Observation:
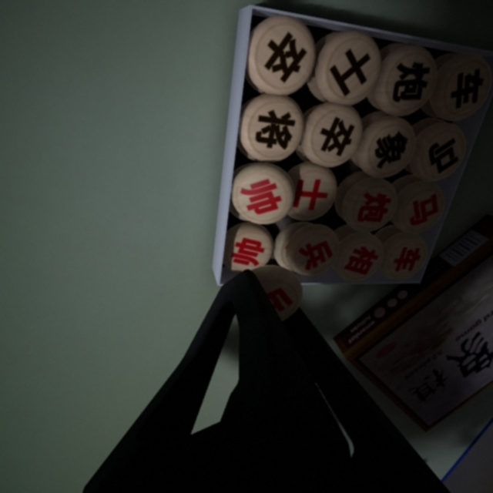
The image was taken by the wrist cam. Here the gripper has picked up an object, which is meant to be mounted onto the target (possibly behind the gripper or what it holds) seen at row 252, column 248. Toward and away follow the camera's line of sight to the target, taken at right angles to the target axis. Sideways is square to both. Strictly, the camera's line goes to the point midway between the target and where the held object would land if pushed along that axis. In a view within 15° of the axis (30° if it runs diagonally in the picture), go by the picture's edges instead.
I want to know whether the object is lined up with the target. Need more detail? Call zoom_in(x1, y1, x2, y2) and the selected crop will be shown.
zoom_in(150, 200, 300, 350)
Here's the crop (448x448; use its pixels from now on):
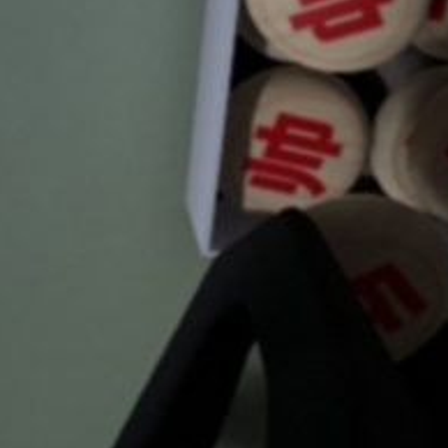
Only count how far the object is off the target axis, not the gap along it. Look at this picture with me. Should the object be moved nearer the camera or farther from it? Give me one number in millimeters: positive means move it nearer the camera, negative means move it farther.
-2.5 mm
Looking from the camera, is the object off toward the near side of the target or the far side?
Near side
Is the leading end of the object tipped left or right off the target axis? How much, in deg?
right, 8.9°
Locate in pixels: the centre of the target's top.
(294, 155)
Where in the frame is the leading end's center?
(348, 265)
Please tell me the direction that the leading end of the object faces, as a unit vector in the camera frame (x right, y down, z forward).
[-0.11, -0.56, 0.82]
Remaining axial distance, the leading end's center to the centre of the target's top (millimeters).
35.1 mm
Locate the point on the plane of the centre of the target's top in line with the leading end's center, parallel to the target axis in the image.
(287, 143)
